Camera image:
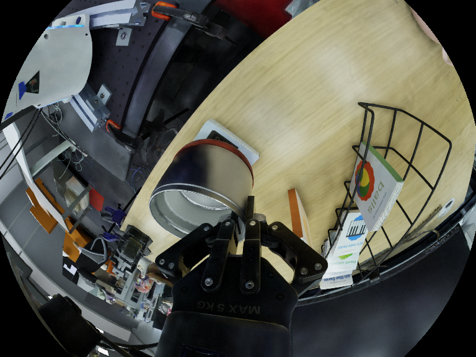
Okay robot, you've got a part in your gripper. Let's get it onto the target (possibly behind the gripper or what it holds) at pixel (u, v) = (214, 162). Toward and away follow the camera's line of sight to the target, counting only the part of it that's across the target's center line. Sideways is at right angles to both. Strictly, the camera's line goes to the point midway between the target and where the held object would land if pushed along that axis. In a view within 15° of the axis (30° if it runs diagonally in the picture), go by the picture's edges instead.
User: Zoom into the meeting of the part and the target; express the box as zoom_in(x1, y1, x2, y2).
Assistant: zoom_in(130, 60, 300, 230)
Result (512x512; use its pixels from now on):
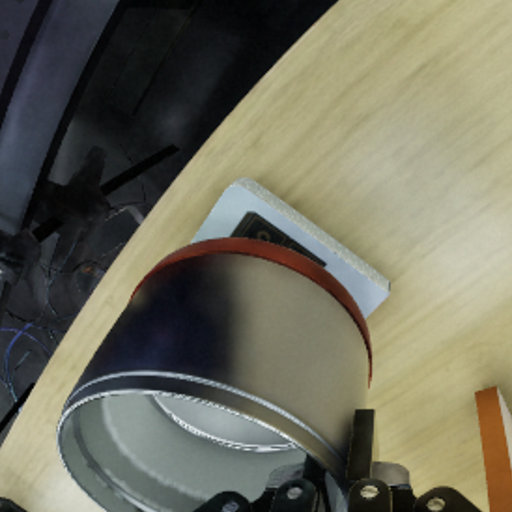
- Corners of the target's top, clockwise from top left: (232, 177), (391, 294), (274, 410), (141, 322)
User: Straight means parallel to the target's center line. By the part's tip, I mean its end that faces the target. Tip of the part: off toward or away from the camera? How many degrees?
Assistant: Toward, 6°
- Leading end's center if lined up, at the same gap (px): (244, 330)
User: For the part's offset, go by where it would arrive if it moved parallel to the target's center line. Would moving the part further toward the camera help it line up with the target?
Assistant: Yes
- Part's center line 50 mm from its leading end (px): (221, 422)
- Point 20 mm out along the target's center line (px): (244, 330)
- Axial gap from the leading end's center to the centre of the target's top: 19.5 mm
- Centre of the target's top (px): (254, 308)
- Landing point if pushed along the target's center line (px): (260, 318)
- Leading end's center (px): (250, 340)
